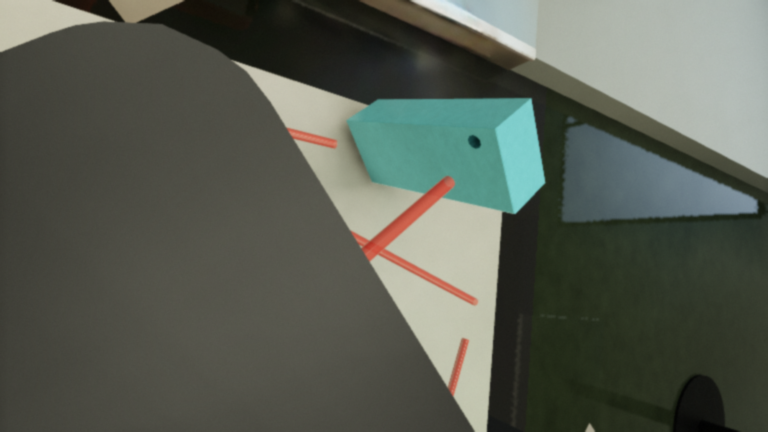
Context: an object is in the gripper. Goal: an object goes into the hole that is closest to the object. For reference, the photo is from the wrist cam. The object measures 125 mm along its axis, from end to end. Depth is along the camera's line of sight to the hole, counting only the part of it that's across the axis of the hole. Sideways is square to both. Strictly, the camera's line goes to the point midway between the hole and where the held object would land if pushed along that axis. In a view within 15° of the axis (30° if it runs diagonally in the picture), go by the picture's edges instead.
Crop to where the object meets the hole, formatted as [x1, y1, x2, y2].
[400, 70, 550, 220]
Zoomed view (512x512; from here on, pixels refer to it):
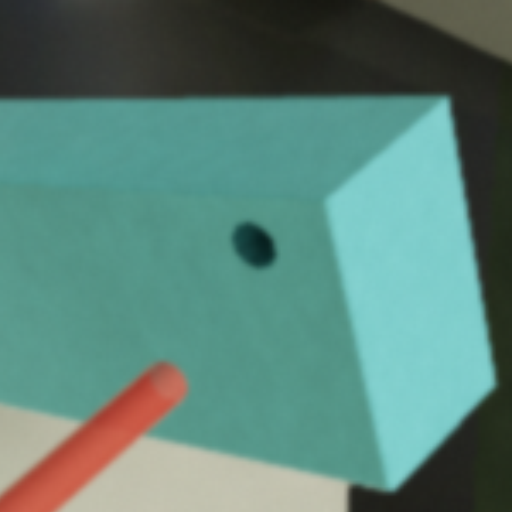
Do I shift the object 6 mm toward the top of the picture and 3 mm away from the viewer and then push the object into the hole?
No. Tilt the object's tail end 5° away from the viewer, pivoting on its leading end. Then make that move, and push it straight in.
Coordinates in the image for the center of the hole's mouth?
[253, 245]
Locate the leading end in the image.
[168, 381]
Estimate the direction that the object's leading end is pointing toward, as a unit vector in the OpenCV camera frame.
[0.65, -0.54, 0.53]
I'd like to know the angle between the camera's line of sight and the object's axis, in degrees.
48
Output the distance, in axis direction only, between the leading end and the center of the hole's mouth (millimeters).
27
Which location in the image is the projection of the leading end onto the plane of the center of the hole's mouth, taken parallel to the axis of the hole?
[297, 268]
